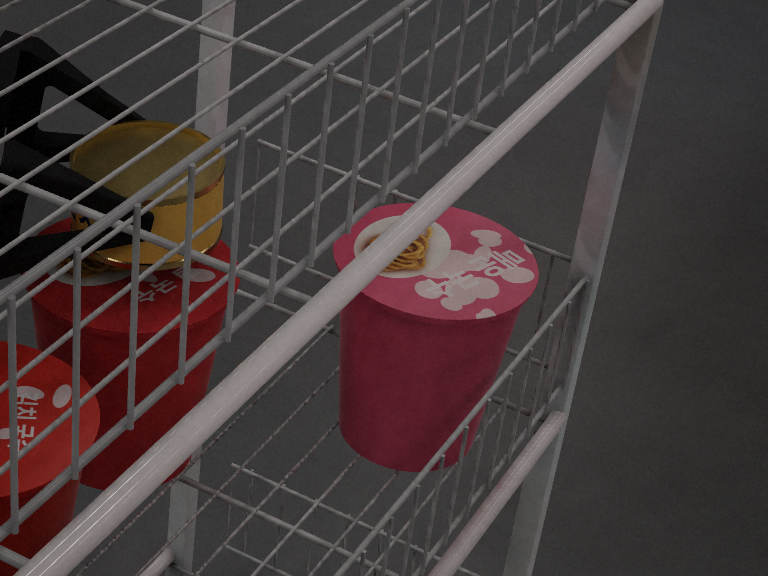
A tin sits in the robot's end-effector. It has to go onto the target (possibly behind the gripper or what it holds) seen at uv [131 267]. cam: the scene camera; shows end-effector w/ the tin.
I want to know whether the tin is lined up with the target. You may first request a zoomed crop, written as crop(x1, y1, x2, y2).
crop(0, 20, 450, 470)
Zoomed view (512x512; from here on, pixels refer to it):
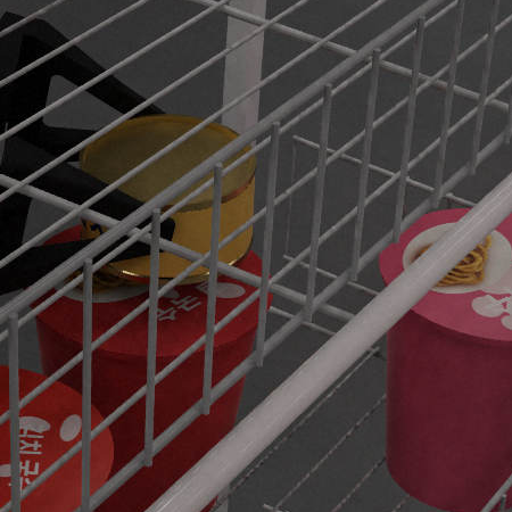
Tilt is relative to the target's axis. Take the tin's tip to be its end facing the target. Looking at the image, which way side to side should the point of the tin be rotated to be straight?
Left
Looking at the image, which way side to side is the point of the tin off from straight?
Right
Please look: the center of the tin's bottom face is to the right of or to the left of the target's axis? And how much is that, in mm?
right, 6.9 mm
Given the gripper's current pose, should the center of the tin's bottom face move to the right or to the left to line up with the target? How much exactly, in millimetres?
left, 6.9 mm
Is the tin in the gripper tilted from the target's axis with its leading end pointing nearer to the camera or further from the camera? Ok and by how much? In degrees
0°
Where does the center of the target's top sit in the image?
[149, 281]
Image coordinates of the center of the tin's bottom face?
[167, 236]
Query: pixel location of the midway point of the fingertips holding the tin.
[175, 185]
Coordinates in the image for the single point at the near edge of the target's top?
[145, 355]
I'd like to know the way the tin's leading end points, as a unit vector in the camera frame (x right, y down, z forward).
[-0.09, 0.81, 0.57]
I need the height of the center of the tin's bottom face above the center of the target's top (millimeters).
24.1 mm
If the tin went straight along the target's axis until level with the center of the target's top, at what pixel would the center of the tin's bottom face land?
[165, 282]
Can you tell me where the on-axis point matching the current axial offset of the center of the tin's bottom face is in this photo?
[151, 235]
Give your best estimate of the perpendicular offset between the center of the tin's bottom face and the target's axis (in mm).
6.9 mm
